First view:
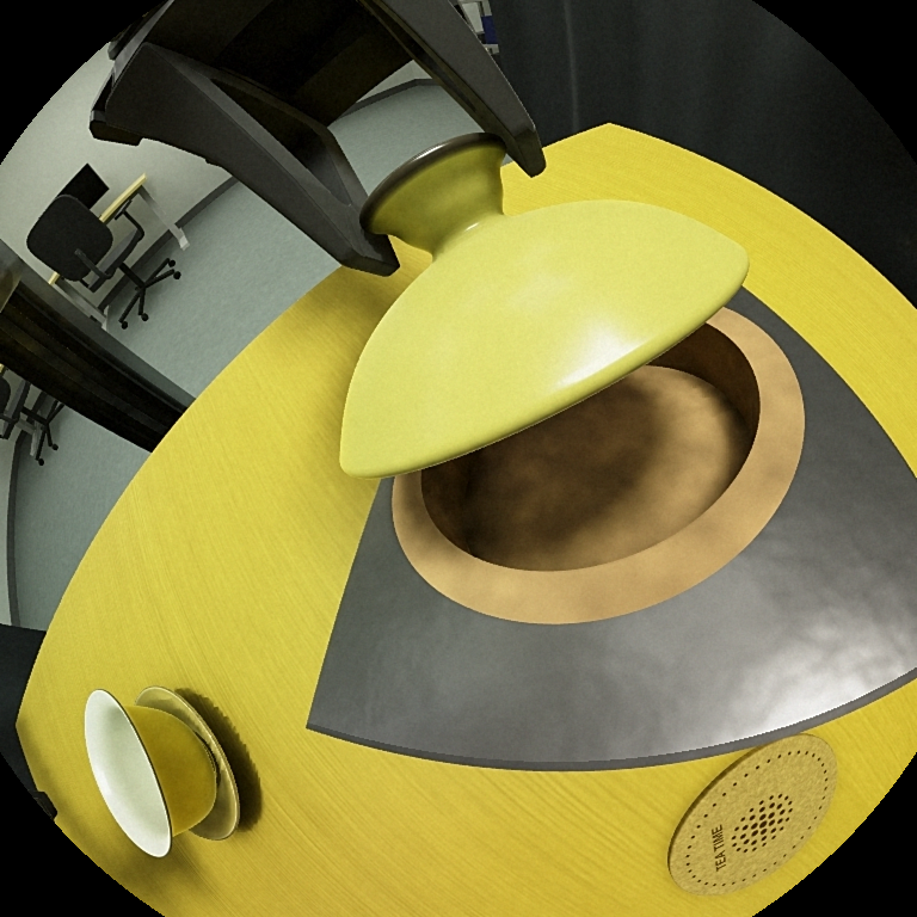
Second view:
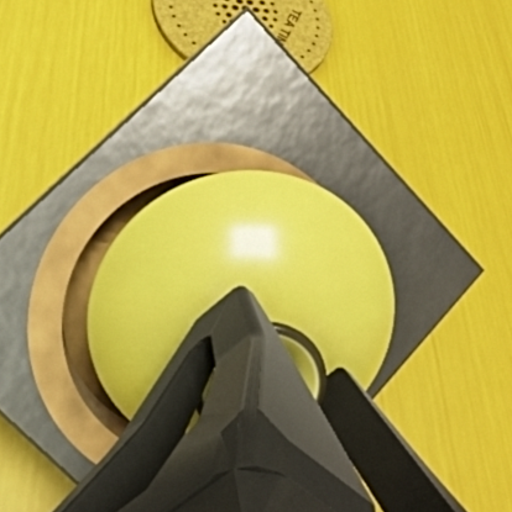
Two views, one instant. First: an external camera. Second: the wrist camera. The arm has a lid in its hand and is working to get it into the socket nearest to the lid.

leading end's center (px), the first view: (531, 338)
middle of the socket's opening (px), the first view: (573, 402)
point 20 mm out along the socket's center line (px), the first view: (536, 323)
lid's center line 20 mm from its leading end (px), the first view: (471, 239)
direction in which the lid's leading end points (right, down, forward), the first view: [0.53, 0.78, 0.34]
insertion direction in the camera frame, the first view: [0.51, 0.65, 0.57]
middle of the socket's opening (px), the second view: (209, 315)
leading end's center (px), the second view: (244, 317)
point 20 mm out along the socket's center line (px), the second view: (224, 331)
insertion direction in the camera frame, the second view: [-0.27, 0.05, 0.96]
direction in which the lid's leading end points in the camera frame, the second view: [-0.15, -0.19, 0.97]
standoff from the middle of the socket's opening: 20.4 mm
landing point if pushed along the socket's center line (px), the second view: (227, 301)
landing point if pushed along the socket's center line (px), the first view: (572, 421)
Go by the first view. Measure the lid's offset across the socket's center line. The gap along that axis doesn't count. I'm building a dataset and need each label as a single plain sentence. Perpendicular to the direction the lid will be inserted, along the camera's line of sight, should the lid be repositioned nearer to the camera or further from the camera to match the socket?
It should be repositioned further from the camera.
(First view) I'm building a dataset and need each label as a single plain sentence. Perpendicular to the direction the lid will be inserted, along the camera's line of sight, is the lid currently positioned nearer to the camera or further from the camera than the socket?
It is positioned nearer to the camera.
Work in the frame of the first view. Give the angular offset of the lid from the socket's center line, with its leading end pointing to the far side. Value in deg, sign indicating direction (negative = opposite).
-15
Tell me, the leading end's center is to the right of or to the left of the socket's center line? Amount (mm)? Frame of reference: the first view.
2.0 mm left
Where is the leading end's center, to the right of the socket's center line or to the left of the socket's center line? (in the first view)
left
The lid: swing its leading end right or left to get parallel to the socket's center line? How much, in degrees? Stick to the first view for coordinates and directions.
3° left
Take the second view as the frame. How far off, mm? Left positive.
-5.0 mm
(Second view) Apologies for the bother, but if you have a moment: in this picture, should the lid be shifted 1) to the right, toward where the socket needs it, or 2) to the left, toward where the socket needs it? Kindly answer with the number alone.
2
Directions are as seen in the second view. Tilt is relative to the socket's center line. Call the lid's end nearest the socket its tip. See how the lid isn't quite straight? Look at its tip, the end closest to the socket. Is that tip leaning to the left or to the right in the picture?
Right
